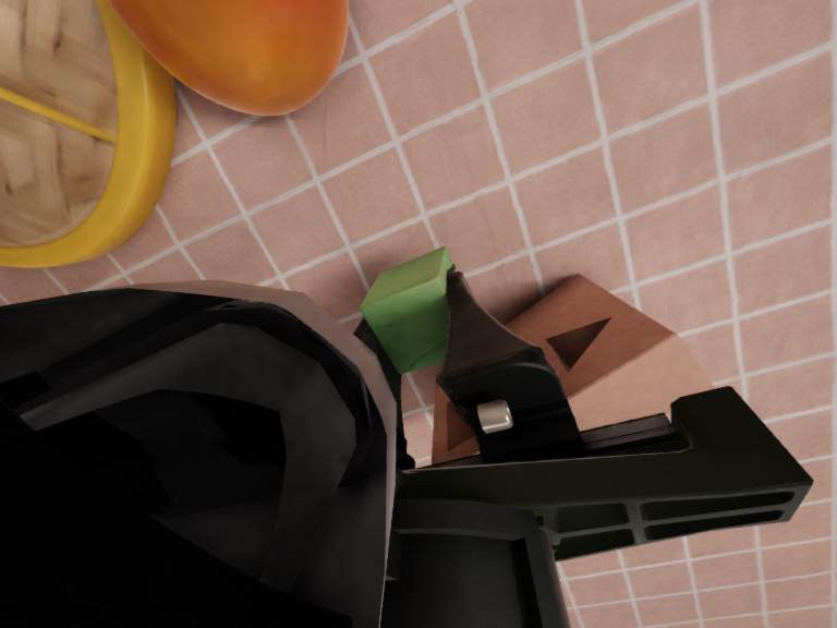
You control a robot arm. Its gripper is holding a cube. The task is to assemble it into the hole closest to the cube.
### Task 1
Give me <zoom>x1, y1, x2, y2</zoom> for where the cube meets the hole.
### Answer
<zoom>250, 220, 540, 510</zoom>
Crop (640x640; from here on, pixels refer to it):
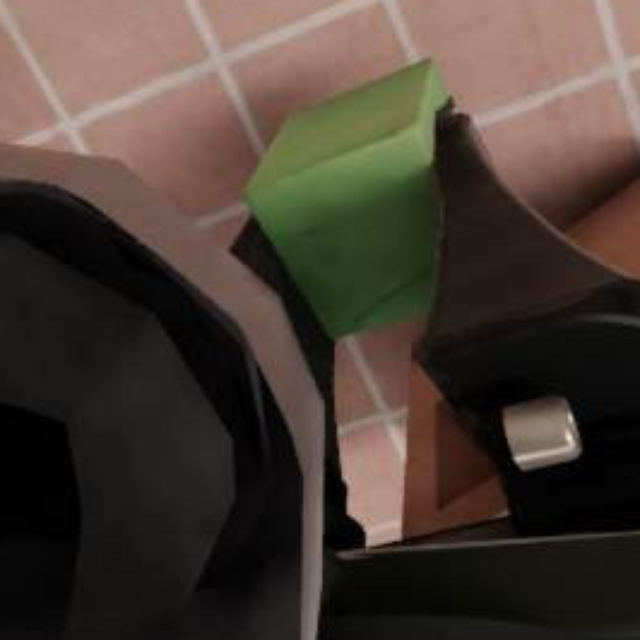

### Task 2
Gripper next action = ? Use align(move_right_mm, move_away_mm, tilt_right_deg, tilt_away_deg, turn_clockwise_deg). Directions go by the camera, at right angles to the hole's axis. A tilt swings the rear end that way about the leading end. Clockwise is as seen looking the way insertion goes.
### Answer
align(-8.1, -0.6, -12, 13, -11)

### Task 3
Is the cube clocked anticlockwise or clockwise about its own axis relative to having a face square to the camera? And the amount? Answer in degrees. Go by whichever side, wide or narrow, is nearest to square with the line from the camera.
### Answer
Clockwise, 22.3 degrees
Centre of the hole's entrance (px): [499, 410]
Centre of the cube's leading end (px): [418, 266]
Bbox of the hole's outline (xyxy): [434, 321, 585, 513]
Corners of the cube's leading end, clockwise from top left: [359, 242], [499, 197], [496, 296], [327, 343]
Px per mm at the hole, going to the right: 4.7
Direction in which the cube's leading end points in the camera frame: [0.44, 0.80, 0.41]
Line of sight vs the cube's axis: 59.8 degrees

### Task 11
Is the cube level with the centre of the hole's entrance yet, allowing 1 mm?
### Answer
No
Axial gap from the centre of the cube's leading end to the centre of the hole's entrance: 35.6 mm
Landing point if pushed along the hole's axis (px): [526, 383]
